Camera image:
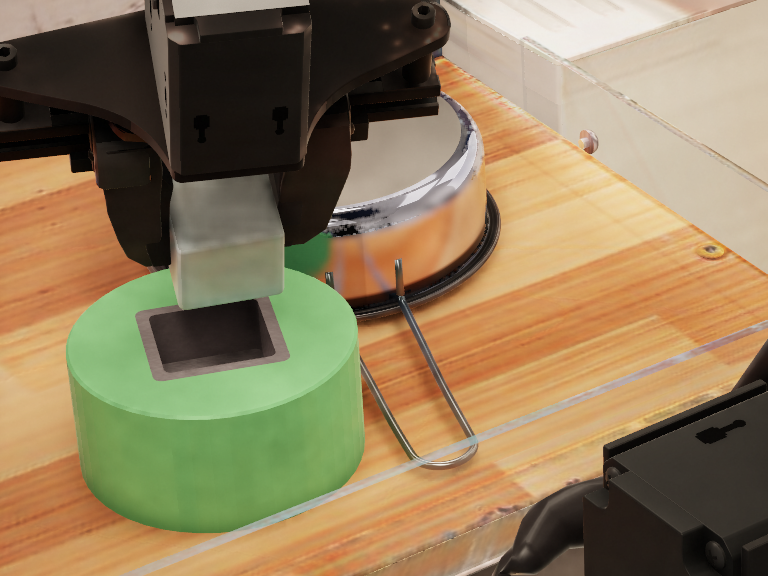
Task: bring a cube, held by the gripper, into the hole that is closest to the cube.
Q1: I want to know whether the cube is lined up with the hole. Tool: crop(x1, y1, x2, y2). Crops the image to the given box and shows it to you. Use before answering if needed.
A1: crop(10, 120, 360, 470)
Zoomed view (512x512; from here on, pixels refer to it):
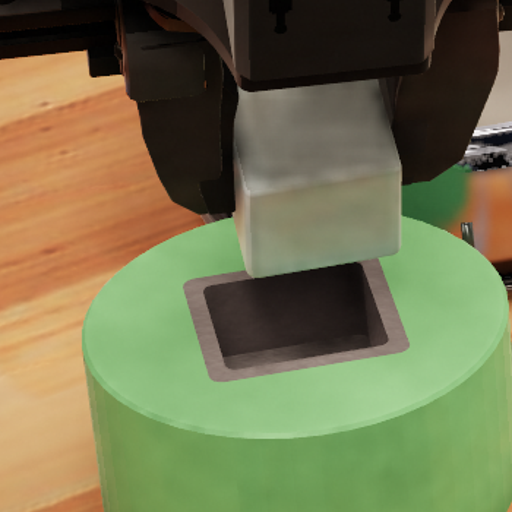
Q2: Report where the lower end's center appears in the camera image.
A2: [310, 209]
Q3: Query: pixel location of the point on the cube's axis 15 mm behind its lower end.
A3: [309, 151]
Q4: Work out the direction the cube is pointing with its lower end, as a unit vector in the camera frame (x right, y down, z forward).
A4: [-0.04, 0.60, 0.80]
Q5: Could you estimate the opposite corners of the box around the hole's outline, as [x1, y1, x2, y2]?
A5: [201, 260, 390, 371]
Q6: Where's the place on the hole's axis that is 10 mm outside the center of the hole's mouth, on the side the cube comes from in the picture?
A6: [289, 262]
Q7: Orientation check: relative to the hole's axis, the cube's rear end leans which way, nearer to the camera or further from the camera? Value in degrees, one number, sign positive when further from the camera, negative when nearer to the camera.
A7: -22
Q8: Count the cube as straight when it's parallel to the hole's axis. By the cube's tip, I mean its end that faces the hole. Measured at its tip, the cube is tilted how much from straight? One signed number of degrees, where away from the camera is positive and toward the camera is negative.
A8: +22°
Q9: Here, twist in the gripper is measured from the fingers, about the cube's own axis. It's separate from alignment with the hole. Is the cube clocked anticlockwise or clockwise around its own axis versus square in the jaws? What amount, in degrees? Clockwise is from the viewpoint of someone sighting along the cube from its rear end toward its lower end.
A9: 4° anticlockwise
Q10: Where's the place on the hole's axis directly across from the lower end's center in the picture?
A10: [285, 225]
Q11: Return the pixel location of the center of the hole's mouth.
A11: [294, 314]
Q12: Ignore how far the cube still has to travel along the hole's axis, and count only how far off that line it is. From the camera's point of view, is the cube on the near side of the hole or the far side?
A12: The far side.
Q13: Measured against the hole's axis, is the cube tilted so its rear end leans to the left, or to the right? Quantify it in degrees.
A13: 3° right
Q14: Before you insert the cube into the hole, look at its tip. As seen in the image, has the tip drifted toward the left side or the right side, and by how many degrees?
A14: The left side, 3 degrees
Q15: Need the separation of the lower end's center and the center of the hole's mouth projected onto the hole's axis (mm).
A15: 16.9
